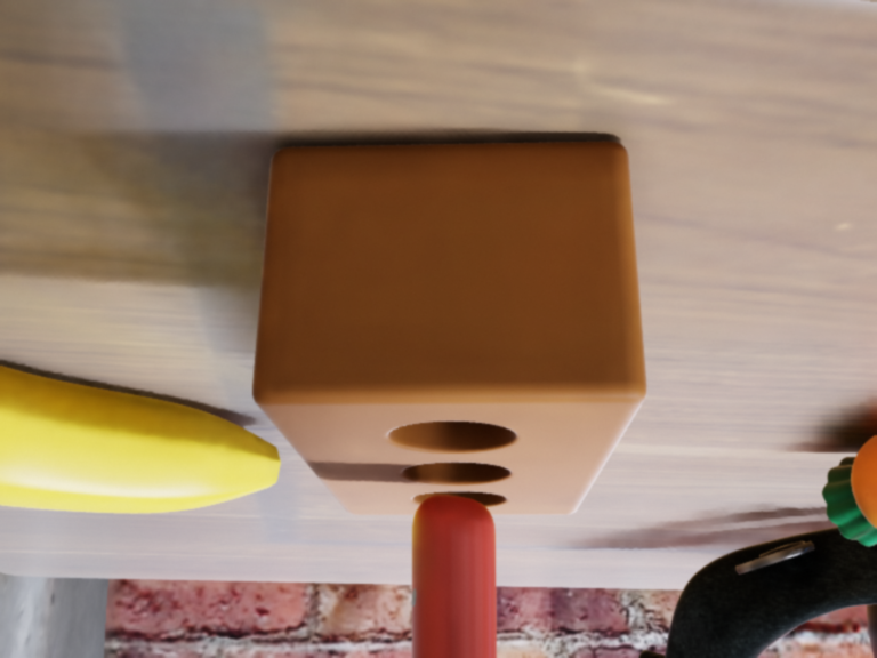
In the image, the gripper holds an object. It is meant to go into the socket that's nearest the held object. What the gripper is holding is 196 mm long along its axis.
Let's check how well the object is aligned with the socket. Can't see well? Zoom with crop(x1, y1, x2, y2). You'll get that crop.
crop(310, 368, 600, 658)
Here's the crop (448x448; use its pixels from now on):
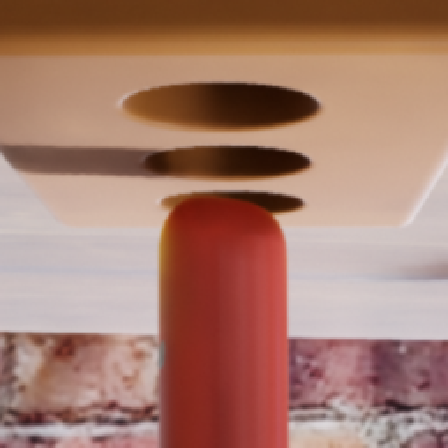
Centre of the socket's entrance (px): [226, 163]
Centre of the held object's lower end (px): [222, 201]
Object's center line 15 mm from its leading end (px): [212, 329]
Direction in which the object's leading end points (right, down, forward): [0.08, -0.89, 0.44]
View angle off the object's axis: 74°
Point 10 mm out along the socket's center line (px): [226, 247]
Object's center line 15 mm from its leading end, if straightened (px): [222, 331]
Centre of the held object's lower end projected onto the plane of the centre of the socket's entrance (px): [222, 163]
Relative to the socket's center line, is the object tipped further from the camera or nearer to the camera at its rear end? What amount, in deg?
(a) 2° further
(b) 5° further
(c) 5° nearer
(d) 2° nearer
c
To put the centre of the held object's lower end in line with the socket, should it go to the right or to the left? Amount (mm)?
0.5 mm right
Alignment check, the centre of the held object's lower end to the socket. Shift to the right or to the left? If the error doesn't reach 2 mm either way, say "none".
none
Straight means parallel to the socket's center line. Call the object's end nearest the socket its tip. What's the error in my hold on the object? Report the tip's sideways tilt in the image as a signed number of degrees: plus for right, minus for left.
4°
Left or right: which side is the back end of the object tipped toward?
Left
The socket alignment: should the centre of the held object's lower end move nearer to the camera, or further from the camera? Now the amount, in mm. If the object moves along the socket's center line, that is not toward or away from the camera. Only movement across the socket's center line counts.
0.4 mm nearer
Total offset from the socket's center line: 0.6 mm
